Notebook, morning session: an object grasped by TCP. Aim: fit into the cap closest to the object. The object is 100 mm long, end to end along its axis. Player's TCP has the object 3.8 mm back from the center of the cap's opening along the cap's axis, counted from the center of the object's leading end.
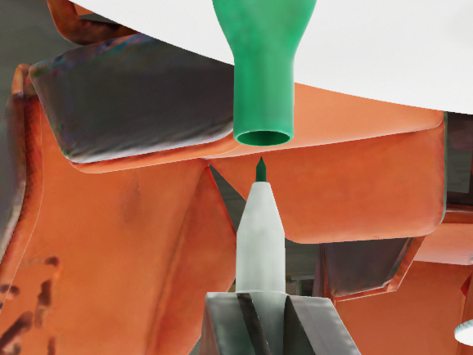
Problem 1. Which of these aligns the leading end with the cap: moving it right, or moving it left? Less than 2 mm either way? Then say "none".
none
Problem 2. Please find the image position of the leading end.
(261, 156)
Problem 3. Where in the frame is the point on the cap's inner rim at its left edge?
(237, 138)
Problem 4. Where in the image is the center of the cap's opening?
(263, 138)
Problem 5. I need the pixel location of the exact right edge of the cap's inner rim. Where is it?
(290, 138)
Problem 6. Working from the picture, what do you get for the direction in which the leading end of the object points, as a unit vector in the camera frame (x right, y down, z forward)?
[0.04, -0.98, 0.18]
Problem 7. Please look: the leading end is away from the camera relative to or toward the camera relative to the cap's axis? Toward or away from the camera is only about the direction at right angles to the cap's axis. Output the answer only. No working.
Toward
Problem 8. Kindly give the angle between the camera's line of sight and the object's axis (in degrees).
75 degrees
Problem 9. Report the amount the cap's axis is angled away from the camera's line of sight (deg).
73 degrees
